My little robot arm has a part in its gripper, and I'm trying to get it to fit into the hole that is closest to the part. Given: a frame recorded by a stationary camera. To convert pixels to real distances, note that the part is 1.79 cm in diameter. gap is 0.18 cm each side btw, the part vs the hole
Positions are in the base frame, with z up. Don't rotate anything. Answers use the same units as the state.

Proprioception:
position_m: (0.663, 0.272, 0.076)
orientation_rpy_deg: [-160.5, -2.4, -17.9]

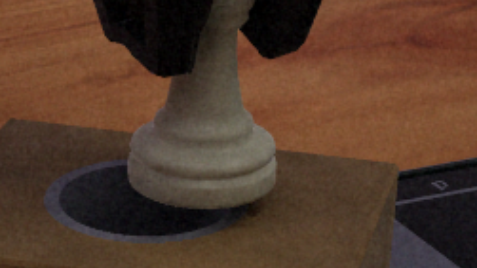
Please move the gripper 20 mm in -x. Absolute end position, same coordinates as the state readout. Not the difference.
(0.643, 0.272, 0.076)
